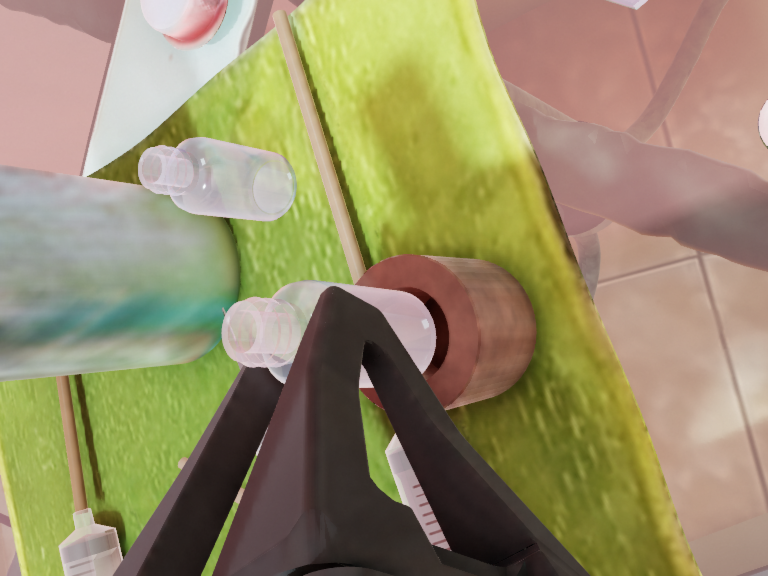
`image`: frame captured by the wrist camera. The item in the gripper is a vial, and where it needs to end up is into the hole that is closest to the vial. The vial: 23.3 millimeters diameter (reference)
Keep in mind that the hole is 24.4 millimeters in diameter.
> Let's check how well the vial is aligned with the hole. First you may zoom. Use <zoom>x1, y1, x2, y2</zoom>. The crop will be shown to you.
<zoom>170, 200, 490, 520</zoom>
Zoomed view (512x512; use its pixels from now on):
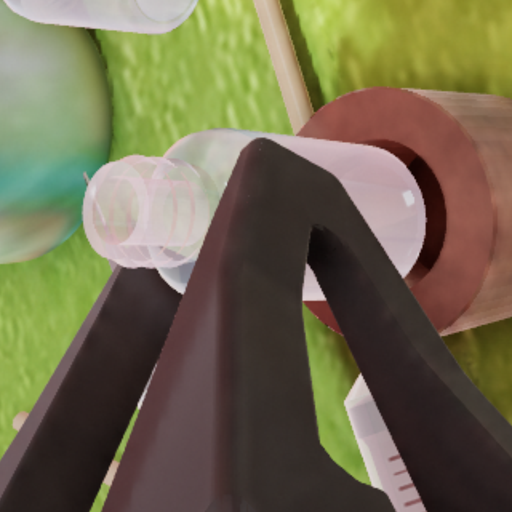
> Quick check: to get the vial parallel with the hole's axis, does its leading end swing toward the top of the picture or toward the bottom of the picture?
Up
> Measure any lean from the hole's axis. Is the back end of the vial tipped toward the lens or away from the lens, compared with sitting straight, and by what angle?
Away from the lens, 4.8°
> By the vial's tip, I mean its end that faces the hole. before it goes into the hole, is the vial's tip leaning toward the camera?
yes
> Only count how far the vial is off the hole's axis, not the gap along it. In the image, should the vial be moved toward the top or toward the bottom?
Top
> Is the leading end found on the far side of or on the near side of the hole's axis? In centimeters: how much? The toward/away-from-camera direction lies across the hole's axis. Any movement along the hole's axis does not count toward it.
0.04 cm to the far side
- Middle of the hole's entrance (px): [377, 217]
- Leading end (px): [369, 222]
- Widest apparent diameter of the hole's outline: 157 px
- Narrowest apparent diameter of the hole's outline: 134 px
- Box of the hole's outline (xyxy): [312, 138, 446, 295]
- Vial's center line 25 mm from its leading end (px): [262, 217]
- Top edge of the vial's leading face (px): [366, 149]
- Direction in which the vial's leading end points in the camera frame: [0.61, 0.08, 0.79]
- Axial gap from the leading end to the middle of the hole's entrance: 0.16 cm
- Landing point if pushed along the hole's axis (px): [375, 221]
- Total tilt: 7.0 degrees
